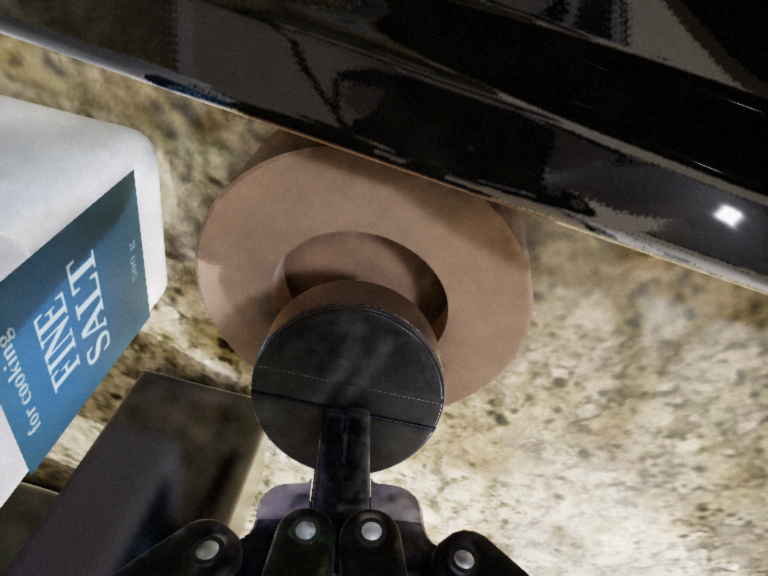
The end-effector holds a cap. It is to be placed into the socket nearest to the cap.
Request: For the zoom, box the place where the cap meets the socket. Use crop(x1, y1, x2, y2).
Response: crop(180, 190, 480, 490)
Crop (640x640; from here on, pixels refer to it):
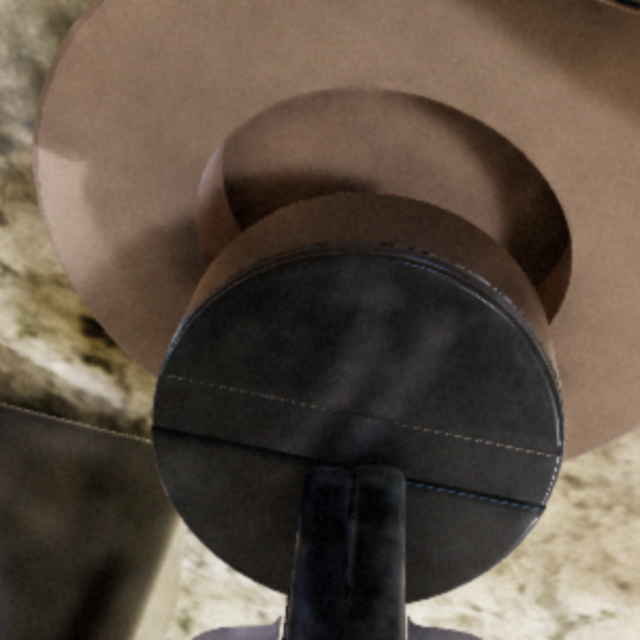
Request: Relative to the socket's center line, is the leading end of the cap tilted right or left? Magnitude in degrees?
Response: 4° left
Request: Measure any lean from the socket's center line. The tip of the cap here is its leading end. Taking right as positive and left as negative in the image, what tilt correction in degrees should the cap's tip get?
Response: 4°
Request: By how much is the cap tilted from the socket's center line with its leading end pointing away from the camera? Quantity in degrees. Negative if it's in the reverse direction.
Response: 18
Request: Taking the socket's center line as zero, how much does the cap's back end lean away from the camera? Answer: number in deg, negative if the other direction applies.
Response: -18
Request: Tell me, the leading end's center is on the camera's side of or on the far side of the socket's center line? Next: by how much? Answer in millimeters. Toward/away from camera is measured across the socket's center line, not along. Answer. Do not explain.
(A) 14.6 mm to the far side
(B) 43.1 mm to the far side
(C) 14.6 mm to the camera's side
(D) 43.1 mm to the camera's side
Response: A
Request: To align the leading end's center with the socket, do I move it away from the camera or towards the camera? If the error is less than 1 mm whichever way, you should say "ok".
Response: Towards
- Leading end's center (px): [367, 363]
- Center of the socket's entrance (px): [381, 250]
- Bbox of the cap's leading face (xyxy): [184, 190, 551, 515]
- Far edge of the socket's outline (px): [347, 375]
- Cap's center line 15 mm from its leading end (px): [360, 417]
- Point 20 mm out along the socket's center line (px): [353, 347]
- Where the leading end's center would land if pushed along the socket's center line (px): [378, 322]
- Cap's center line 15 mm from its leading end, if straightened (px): [346, 440]
